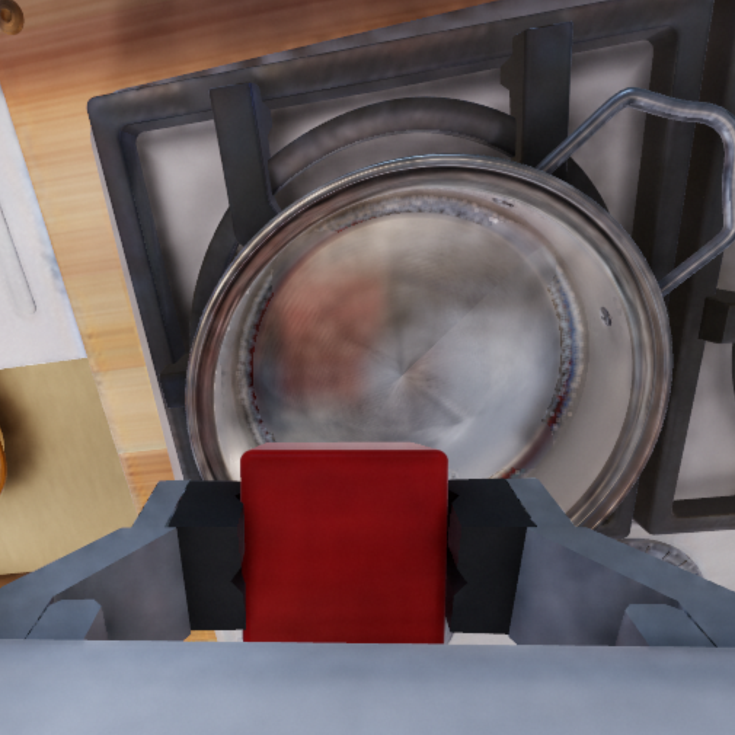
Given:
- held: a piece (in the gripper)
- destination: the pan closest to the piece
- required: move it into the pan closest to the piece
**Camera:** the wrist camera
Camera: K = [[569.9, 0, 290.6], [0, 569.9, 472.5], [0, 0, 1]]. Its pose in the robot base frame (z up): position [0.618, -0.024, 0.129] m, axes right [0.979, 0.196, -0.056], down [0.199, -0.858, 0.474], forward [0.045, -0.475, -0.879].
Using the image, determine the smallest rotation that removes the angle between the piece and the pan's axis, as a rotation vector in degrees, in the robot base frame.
[22, 5, 0]
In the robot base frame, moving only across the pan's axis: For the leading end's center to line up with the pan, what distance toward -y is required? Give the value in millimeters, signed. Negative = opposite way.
-16
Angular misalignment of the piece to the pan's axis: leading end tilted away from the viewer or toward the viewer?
away
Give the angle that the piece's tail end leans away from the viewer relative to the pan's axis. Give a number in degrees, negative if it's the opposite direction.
-22
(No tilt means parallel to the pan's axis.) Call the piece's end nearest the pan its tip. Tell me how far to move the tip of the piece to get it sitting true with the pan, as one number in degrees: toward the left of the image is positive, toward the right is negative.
-4°
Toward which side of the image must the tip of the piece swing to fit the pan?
Right
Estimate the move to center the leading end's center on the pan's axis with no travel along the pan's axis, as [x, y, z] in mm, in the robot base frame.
[13.7, 15.6, 0.0]
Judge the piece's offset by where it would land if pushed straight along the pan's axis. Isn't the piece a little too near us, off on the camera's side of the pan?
No
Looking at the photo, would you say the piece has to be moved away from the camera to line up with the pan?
No
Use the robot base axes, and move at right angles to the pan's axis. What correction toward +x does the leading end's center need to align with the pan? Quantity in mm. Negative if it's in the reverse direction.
14
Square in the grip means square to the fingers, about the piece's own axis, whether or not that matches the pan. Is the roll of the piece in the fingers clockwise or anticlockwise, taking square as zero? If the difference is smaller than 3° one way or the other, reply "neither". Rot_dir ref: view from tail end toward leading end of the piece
neither
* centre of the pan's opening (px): [418, 423]
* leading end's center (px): [338, 518]
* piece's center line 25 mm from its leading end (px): [342, 547]
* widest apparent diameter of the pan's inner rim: 479 px
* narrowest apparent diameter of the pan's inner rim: 423 px
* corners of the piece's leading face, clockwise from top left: [261, 442], [417, 441], [414, 594], [262, 592]
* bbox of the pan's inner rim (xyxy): [193, 165, 662, 598]
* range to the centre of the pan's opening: 12.3 cm
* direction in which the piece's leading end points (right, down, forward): [0.06, -0.09, 0.99]
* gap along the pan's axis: 18 mm
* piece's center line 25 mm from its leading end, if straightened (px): [341, 606]
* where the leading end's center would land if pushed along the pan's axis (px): [336, 474]
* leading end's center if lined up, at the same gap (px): [432, 462]
